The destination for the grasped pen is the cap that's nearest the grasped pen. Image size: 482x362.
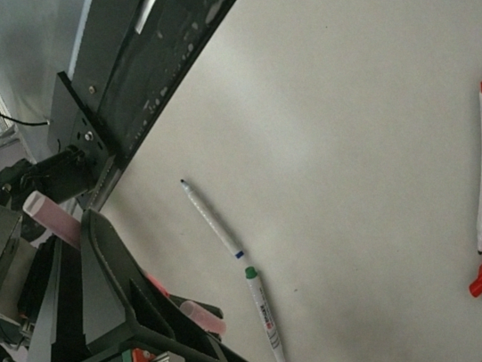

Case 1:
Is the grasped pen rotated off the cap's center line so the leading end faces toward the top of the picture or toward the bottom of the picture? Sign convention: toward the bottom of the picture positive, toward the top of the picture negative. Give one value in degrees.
0
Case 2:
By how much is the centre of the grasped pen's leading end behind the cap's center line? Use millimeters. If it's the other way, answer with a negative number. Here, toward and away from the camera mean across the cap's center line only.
5.9
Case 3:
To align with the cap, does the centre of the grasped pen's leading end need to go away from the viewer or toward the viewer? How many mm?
5.9 mm toward
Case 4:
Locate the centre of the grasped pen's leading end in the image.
(168, 297)
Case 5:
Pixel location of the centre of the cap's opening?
(186, 309)
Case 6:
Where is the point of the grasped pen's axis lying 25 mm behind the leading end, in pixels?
(141, 279)
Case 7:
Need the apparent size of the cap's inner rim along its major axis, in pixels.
17
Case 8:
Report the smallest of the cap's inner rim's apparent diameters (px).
12
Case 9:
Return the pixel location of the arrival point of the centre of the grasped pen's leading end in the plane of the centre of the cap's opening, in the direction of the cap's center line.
(181, 305)
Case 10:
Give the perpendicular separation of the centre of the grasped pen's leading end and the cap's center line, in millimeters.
5.9
